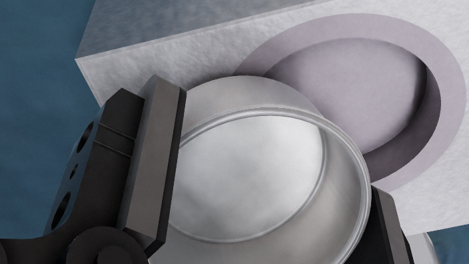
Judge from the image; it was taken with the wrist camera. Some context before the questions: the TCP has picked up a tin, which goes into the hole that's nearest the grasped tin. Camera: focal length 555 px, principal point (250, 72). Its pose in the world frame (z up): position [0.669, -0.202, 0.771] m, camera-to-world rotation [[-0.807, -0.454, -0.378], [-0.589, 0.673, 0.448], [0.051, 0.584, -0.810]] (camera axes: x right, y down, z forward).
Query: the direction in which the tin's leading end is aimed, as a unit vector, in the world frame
[0.00, 0.28, -0.96]
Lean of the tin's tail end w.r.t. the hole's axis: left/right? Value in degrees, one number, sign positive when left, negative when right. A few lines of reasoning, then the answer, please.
Leading end at (235, 164)
20 mm back along its center line: (254, 214)
If it were straight, that would be at (238, 233)
The difference has a component of 19.1 px right
At about 4.78 px/mm, that's 19.1 / 4.78 = 4.0 mm
Its tail end leans asin(4.0 / 20) = 12° that way, so its leading end points left
Answer: -12
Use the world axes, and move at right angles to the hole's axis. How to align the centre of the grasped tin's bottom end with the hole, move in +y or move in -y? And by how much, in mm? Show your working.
Move right ≈ 26.9 mm, along [-0.71, -0.71, 0.00]
Move away from the camera ≈ -0.5 mm, along [-0.71, 0.71, 0.00]
y: 26.9 × -0.71 + -0.5 × 0.71 = -19.5 mm
Answer: -y, 19.5 mm
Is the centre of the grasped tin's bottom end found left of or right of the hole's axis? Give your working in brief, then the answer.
Leading end at (235, 164), hole at (340, 121)
Gap along the axis ≈ 8.8 mm
Pushed straight in, it lands at (234, 139)
Its miss has a component of 107.5 px left
Scale that way ≈ 3.99 px/mm
Offset = 107.5 / 3.99 = 26.9 mm
Answer: left
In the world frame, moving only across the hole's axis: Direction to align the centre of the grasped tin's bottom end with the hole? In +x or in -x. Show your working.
Move right ≈ 26.9 mm, along [-0.71, -0.71, 0.00]
Move away from the camera ≈ -0.5 mm, along [-0.71, 0.71, 0.00]
x: 26.9 × -0.71 + -0.5 × -0.71 = -18.7 mm
Answer: -x
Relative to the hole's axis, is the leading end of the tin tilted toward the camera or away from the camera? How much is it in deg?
away, 12°
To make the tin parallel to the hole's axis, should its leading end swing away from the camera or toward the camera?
toward
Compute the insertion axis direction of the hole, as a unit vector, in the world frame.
[0.00, 0.00, -1.00]
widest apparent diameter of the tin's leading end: 197 px
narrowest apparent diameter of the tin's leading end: 166 px
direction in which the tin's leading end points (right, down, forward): [-0.21, -0.37, 0.90]
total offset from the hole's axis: 26.9 mm
